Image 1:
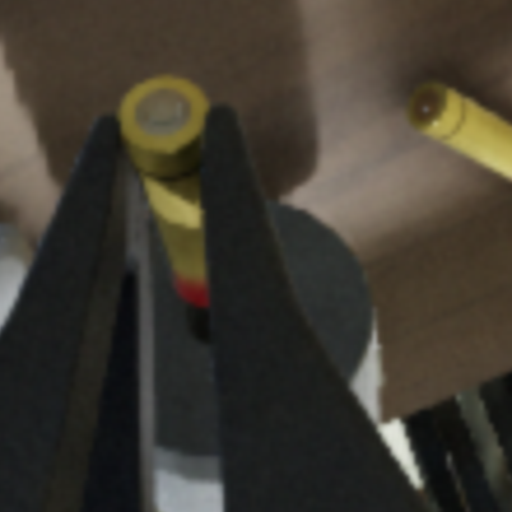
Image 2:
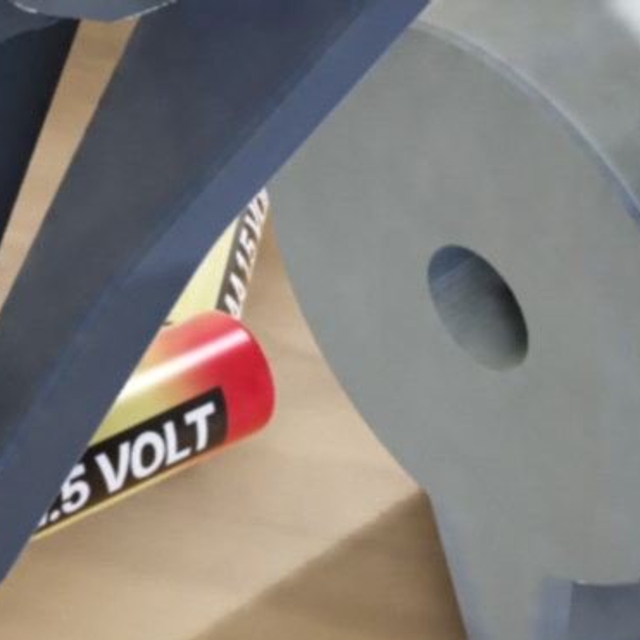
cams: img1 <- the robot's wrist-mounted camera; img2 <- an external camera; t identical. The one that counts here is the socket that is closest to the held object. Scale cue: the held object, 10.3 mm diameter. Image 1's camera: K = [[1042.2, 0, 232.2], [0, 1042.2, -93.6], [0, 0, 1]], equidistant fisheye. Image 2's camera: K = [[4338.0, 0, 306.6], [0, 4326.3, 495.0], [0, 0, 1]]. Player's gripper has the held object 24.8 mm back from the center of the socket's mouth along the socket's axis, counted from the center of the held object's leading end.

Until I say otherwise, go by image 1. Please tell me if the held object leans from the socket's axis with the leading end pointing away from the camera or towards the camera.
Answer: away

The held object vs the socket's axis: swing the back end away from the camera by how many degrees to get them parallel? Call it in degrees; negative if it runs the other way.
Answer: 8

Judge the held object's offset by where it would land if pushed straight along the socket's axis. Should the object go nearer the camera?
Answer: No

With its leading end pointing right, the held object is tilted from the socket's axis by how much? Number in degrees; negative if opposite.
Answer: 0
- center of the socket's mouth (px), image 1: (218, 315)
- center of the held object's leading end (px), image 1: (208, 276)
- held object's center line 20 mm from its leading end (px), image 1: (190, 211)
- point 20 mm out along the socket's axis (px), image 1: (200, 250)
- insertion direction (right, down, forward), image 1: [0.13, 0.79, 0.60]
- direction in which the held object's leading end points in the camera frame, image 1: [0.10, 0.71, 0.70]
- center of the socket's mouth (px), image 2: (477, 308)
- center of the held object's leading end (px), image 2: (234, 369)
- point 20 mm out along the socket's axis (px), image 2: (294, 426)
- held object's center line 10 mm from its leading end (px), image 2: (133, 416)
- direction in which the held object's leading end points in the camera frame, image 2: [0.74, -0.37, 0.56]
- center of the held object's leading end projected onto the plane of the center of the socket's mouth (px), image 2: (465, 224)
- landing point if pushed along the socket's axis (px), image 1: (230, 355)
